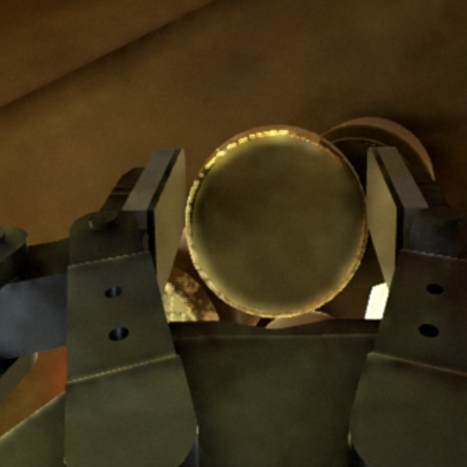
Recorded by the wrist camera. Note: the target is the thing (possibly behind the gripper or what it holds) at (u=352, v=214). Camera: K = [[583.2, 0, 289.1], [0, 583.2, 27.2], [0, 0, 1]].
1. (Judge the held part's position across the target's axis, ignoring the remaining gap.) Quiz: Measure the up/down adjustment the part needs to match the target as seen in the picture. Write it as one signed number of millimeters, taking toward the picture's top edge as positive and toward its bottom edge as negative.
-2 mm

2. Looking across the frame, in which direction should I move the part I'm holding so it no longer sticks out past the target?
To the right.

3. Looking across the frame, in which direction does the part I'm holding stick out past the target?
To the left.

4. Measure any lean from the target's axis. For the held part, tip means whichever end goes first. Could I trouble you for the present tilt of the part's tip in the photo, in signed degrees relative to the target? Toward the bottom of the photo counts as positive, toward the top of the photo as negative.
+3°

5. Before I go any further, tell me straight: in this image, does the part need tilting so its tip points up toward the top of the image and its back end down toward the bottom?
Yes

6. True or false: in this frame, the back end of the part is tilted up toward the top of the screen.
True

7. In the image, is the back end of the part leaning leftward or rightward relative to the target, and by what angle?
Rightward, 13°
